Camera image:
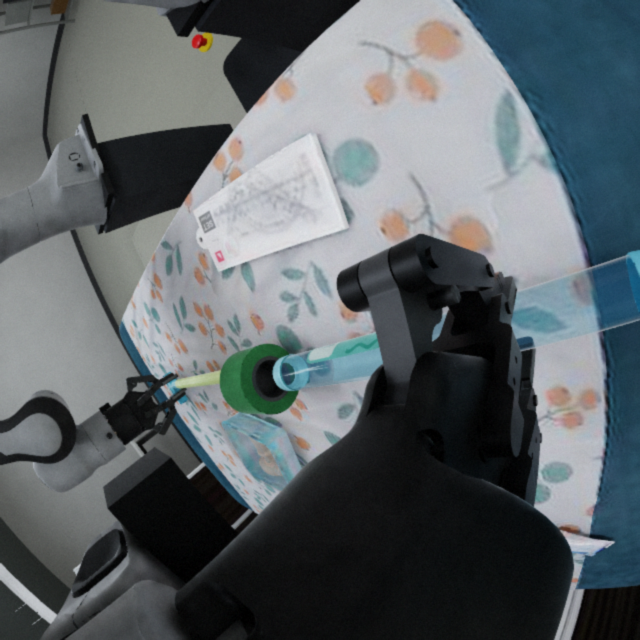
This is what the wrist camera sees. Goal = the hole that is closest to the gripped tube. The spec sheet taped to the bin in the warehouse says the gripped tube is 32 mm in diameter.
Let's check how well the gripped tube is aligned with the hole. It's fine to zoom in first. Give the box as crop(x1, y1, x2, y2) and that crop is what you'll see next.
crop(240, 280, 400, 440)
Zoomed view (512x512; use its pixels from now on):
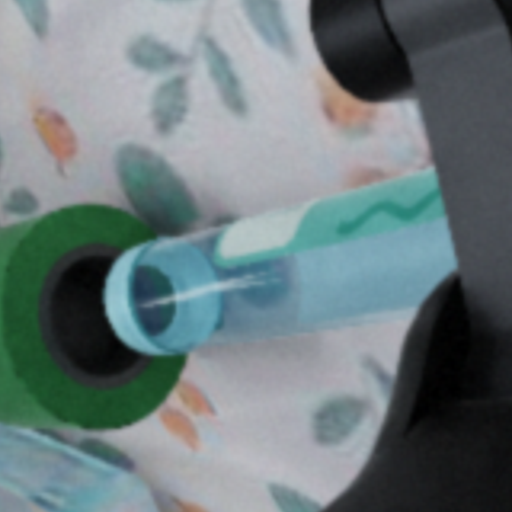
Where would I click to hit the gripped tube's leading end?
(147, 300)
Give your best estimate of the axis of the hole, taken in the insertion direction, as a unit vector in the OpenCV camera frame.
[-0.66, 0.23, 0.71]
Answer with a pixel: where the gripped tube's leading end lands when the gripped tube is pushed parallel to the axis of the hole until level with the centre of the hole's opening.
(106, 307)
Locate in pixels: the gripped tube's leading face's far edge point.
(189, 294)
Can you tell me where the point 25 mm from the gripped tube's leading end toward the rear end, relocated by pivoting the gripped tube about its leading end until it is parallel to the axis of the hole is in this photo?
(203, 291)
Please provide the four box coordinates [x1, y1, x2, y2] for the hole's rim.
[49, 255, 151, 376]
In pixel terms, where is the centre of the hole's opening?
(102, 315)
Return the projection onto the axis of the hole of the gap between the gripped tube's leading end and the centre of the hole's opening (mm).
21
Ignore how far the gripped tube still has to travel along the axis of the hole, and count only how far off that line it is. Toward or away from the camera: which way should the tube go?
Toward the camera
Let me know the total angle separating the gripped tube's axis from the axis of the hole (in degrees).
1
